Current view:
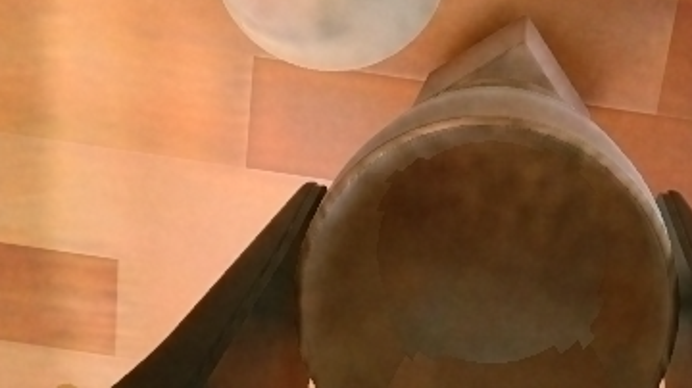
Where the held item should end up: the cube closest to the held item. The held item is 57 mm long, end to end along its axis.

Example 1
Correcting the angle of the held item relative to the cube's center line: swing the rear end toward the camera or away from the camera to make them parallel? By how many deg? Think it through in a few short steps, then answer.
If it were straight, the held item would be seen about 23° from end-on
It's seen about 15° from end-on
Its rear end leans 23 - 15 = 8° toward the camera, so its leading end points away from the camera
Answer: Away, 8 degrees

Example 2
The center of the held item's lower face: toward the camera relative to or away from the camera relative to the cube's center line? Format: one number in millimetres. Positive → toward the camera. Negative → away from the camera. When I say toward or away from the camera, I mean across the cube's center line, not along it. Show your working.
Leading end at (498, 182), cube at (503, 134)
Gap along the axis ≈ 12.3 mm
Pushed straight on, it lands at (501, 159)
Its miss has a component of 24.2 px away from the camera
Scale that way ≈ 4.55 px/mm
Offset = 24.2 / 4.55 = 5.3 mm
Answer: -5.3
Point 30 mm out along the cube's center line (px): (495, 194)
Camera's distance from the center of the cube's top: 16.5 cm
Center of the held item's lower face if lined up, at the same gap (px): (500, 156)
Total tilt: 8 degrees
